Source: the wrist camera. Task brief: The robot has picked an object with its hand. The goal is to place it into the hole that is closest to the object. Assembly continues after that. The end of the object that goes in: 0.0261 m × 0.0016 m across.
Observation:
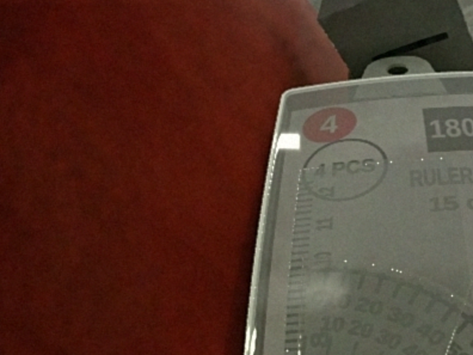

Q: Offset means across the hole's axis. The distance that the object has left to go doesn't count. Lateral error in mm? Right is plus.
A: -4 mm

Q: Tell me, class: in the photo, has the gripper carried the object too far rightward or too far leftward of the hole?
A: It has carried it too far leftward.

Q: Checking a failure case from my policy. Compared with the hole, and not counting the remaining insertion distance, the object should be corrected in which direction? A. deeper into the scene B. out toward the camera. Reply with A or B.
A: B

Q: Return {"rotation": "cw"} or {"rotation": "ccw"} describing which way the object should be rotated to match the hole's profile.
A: {"rotation": "ccw"}

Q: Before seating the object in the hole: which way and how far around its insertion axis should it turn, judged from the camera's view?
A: counterclockwise 18.4°

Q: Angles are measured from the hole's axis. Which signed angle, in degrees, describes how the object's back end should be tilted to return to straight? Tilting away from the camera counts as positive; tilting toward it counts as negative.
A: -2.0°

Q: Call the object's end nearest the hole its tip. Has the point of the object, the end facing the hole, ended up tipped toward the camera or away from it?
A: Toward the camera
